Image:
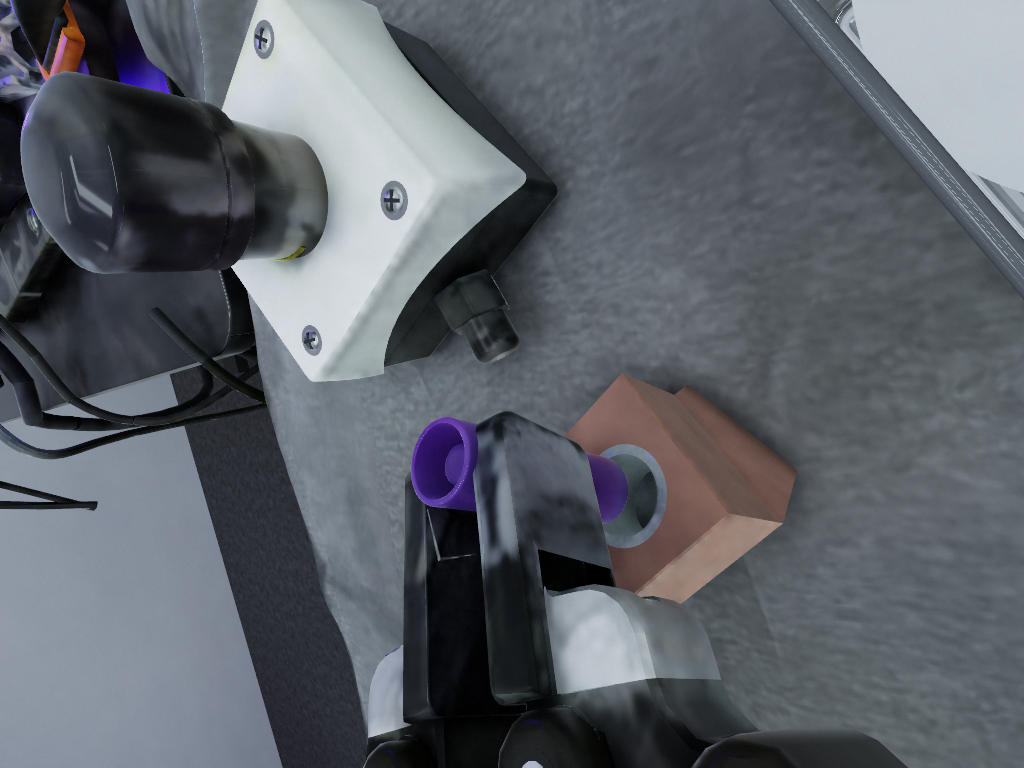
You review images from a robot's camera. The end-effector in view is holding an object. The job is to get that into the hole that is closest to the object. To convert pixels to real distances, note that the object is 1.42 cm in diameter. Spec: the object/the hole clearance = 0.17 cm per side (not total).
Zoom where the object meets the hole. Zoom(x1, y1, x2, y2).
zoom(360, 290, 730, 660)
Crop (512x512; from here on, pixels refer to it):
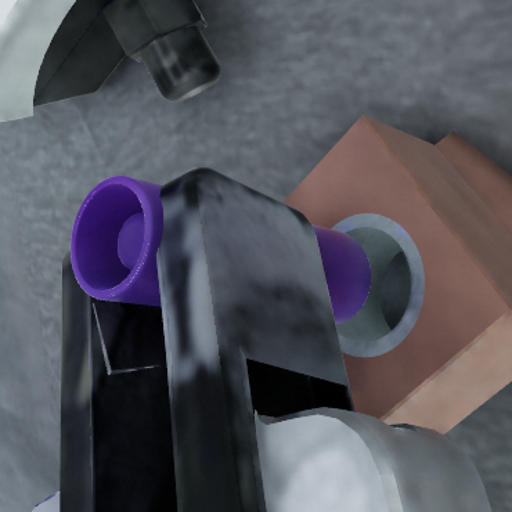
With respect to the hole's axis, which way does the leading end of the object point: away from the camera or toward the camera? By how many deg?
away, 5°
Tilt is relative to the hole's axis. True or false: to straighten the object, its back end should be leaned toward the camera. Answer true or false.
false
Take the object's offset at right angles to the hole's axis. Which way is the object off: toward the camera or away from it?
Away from the camera, 1.9 mm.
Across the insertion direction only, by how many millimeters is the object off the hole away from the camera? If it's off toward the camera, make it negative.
+1.9 mm
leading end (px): (331,277)
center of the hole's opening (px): (362,283)
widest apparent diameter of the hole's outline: 115 px
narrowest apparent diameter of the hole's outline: 93 px
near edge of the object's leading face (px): (371,284)
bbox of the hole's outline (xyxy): [317, 227, 411, 342]
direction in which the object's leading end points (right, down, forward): [0.67, 0.24, 0.70]
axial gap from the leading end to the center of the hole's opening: 5.3 mm
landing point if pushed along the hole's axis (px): (352,281)
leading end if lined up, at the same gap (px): (340,279)
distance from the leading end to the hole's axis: 1.9 mm
